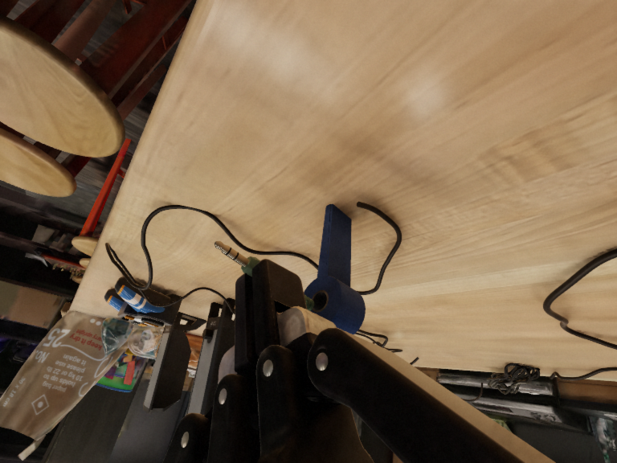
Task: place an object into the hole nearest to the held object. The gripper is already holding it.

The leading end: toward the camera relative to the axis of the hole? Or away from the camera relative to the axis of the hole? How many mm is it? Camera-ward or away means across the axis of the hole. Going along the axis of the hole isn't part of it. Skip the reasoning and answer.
away, 1.7 mm

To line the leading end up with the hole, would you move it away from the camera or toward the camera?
toward

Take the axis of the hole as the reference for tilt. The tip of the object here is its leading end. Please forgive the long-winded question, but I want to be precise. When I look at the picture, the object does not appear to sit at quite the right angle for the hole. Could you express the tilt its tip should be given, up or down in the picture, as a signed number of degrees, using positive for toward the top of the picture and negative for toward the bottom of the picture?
+6.4°

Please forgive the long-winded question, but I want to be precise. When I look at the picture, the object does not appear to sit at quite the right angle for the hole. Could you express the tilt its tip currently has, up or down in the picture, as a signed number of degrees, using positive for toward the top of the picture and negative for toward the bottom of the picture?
-6.4°

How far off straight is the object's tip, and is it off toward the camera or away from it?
8.1°, toward the camera

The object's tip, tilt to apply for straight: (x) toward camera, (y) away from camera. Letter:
y

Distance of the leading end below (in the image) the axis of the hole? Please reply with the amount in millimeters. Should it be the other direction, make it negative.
3.9

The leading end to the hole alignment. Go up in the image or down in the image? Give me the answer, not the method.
up

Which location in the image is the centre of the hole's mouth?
(319, 301)

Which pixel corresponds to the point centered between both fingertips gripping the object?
(267, 275)

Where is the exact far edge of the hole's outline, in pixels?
(313, 298)

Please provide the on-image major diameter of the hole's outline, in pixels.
19 px

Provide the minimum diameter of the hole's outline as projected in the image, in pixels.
13 px

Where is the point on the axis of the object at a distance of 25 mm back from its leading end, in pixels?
(267, 277)

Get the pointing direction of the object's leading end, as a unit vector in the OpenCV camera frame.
[0.69, 0.57, 0.45]

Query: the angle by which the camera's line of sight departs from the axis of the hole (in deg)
45.6°

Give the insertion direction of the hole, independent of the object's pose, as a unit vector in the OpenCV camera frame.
[0.66, 0.46, 0.59]

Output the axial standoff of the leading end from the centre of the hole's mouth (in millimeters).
2.4 mm

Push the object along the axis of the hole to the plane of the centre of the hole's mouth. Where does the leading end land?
(313, 307)

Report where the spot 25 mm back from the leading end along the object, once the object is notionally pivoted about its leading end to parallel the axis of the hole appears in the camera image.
(268, 286)

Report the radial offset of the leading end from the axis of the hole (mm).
4.2 mm
